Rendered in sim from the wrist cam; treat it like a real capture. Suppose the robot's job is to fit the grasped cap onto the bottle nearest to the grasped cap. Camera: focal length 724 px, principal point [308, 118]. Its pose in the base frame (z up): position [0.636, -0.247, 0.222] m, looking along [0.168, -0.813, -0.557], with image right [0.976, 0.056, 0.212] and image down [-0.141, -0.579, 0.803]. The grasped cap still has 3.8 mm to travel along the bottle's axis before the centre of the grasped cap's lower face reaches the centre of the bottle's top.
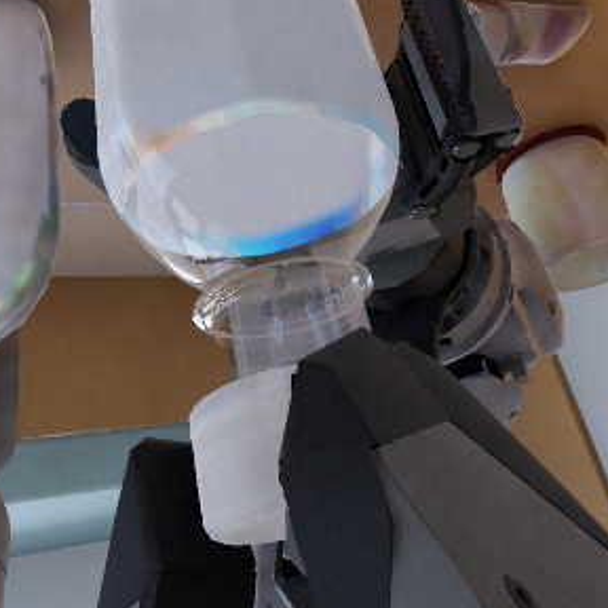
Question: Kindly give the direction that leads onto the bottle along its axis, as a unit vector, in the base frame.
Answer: [0.00, 0.00, -1.00]
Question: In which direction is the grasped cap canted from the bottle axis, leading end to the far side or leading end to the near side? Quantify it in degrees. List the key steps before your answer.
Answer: If it were straight, the grasped cap would be seen about 76° from end-on
It's seen about 73° from end-on
Its rear end leans 76 - 73 = 3° to the near side, so its leading end points to the far side
=> Far side, 3 deg
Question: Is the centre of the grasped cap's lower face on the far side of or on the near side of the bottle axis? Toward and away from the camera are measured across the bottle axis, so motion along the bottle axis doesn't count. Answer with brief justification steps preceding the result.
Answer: Leading end at [282, 399], bottle at [308, 375]
Gap along the axis ≈ 3.8 mm
Pushed straight on, it lands at [278, 376]
Its miss has a component of 5.9 px to the near side
Scale that way ≈ 1.65 px/mm
Offset = 5.9 / 1.65 = 3.6 mm
=> Near side
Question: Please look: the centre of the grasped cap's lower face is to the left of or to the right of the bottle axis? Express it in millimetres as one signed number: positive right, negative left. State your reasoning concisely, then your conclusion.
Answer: Leading end at [282, 399], bottle at [308, 375]
Gap along the axis ≈ 3.8 mm
Pushed straight on, it lands at [278, 376]
Its miss has a component of 30.3 px left
Scale that way ≈ 6.05 px/mm
Offset = 30.3 / 6.05 = 5.0 mm
=> -5.0
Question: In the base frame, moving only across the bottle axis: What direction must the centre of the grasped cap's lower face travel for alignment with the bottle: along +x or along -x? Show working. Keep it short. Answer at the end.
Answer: Move right ≈ 5.0 mm, along [1.00, 0.10, 0.00]
Move to the far side ≈ 3.6 mm, along [0.10, -1.00, 0.00]
x: 5.0 × 1.0 + 3.6 × 0.1 = 5.4 mm
=> +x
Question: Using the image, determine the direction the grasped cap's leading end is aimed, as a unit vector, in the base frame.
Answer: [0.01, -0.07, -1.00]
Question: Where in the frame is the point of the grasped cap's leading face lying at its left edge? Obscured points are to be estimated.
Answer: [190, 421]
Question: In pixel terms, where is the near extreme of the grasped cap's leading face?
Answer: [274, 368]
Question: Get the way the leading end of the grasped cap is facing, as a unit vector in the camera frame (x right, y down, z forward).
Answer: [-0.21, -0.76, 0.61]
